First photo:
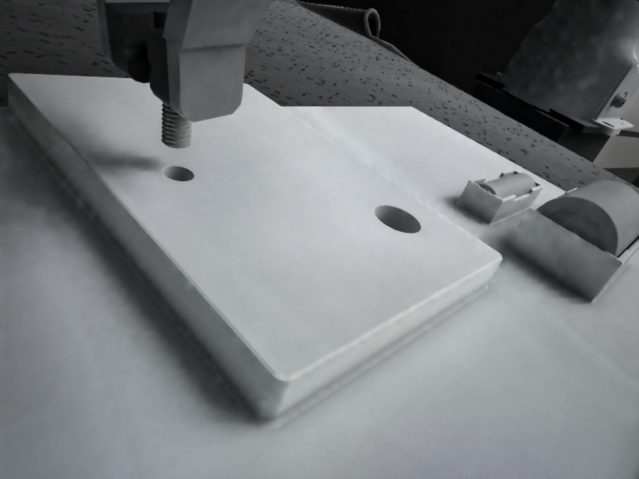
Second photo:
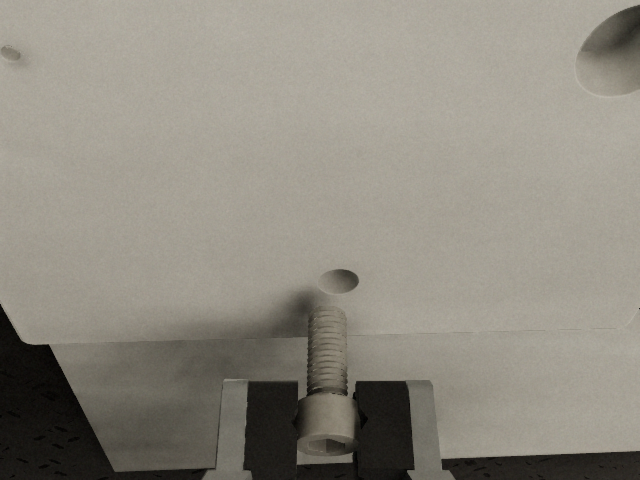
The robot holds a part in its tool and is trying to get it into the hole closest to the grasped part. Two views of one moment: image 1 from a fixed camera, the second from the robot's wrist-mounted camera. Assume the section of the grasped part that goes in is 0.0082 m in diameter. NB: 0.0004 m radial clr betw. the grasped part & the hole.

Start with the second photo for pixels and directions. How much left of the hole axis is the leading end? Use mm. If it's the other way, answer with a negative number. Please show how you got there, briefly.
Leading end at (327, 315), hole at (338, 282)
Gap along the axis ≈ 8.5 mm
Pushed straight in, it lands at (325, 283)
Its miss has a component of 13.1 px left
Scale that way ≈ 4.49 px/mm
Offset = 13.1 / 4.49 = 2.9 mm
Answer: 2.9

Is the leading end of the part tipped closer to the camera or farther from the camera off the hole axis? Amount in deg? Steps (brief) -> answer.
If it were straight, the part would be seen about 56° from end-on
It's seen about 61° from end-on
Its rear end leans 61 - 56 = 5° farther from the camera, so its leading end points closer to the camera
Answer: 5° closer

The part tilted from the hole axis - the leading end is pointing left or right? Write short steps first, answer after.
Leading end at (327, 315)
20 mm back along its center line: (327, 404)
If it were straight, that would be at (333, 400)
The difference has a component of 7.1 px left
At about 5.12 px/mm, that's 7.1 / 5.12 = 1.4 mm
Its rear end leans asin(1.4 / 20) = 4° that way, so its leading end points right
Answer: right

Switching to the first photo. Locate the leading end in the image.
(176, 142)

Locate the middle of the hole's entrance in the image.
(178, 173)

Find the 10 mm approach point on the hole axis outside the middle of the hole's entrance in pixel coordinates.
(183, 142)

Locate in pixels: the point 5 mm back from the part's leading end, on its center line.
(176, 126)

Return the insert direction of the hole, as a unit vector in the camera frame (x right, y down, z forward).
[-0.30, 0.80, 0.52]

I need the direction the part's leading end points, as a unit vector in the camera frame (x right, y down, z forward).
[-0.20, 0.81, 0.55]

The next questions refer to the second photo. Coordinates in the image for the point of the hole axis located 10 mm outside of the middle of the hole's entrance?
(341, 320)

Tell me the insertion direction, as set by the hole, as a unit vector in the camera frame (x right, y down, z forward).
[-0.05, -0.75, 0.65]

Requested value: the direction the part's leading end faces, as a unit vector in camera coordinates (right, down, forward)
[0.01, -0.81, 0.59]

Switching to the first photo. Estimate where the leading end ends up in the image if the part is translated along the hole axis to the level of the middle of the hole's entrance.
(172, 168)
